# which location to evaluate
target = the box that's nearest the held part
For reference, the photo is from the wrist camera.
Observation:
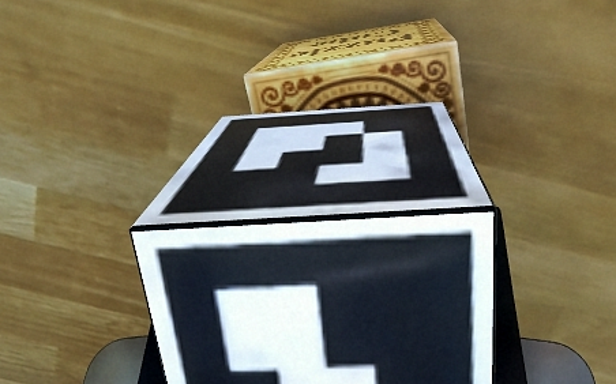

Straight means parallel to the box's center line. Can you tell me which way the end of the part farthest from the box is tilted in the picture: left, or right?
Right
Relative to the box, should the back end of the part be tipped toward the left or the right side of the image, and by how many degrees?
Toward the left side, 2 degrees
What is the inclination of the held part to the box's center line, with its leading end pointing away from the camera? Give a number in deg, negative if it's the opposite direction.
-2
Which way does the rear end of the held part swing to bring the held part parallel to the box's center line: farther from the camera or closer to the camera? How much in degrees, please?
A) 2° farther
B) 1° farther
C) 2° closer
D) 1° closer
C
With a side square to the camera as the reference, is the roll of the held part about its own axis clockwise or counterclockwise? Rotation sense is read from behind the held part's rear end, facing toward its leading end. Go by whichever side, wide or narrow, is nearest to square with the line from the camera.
counterclockwise
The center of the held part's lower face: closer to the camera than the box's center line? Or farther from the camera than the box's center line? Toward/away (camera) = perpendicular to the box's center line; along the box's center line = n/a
farther
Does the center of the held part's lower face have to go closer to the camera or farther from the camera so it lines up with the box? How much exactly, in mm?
10.0 mm closer
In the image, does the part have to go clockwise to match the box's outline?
No.
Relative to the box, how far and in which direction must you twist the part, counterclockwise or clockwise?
Twist it 5° counterclockwise.
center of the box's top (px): (365, 160)
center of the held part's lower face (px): (340, 209)
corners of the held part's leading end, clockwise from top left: (220, 116), (444, 100), (448, 293), (251, 302)
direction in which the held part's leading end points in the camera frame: [0.03, -0.33, 0.94]
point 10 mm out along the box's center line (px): (364, 173)
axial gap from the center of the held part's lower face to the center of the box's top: 12.2 mm
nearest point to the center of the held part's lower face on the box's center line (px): (363, 176)
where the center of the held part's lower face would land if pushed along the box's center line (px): (343, 190)
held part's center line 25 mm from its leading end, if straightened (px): (332, 259)
